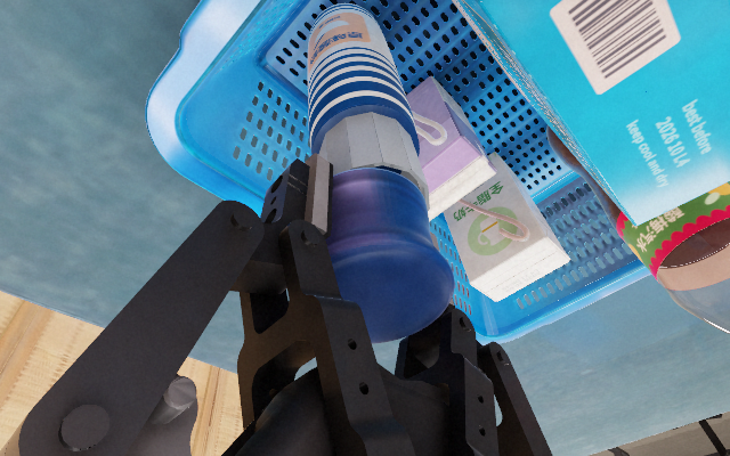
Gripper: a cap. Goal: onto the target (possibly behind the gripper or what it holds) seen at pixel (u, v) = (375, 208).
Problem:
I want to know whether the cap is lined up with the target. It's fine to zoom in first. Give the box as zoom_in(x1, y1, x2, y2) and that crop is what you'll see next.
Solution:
zoom_in(270, 110, 510, 350)
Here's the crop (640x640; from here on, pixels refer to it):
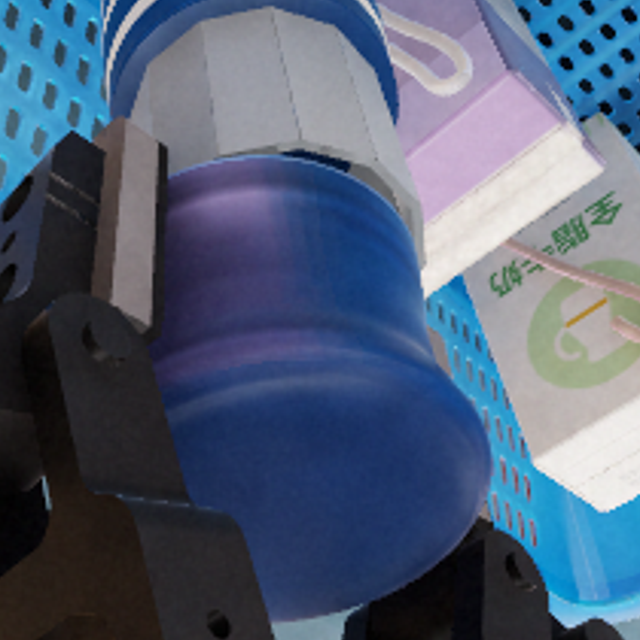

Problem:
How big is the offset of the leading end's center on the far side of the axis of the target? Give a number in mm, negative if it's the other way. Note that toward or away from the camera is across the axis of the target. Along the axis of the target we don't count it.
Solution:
3.1

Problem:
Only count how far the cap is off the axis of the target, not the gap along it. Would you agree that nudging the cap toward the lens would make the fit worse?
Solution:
No

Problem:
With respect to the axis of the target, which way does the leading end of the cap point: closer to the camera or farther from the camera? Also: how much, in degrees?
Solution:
Farther, 1 degree
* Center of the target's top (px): (281, 263)
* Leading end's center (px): (250, 295)
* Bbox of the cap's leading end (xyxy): [79, 155, 418, 408]
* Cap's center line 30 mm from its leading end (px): (273, 463)
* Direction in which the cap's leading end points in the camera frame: [-0.09, -0.68, 0.73]
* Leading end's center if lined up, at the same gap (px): (283, 273)
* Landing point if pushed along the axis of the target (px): (249, 285)
